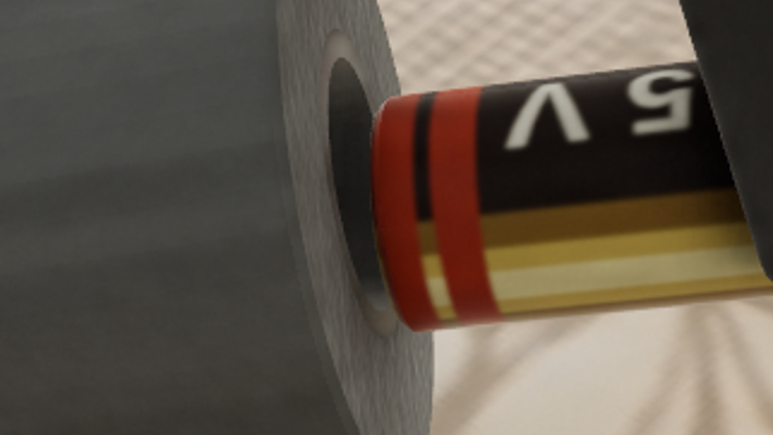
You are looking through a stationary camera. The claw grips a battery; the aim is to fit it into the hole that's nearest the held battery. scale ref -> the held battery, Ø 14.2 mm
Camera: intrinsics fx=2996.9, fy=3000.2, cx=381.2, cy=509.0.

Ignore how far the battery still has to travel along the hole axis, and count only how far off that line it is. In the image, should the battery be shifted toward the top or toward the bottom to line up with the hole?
Toward the top

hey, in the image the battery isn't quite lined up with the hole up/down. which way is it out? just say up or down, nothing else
down

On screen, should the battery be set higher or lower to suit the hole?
higher

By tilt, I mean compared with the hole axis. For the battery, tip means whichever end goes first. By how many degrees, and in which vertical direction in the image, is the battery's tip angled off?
3° up

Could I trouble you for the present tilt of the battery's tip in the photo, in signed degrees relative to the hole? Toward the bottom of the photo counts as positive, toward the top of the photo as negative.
-3°
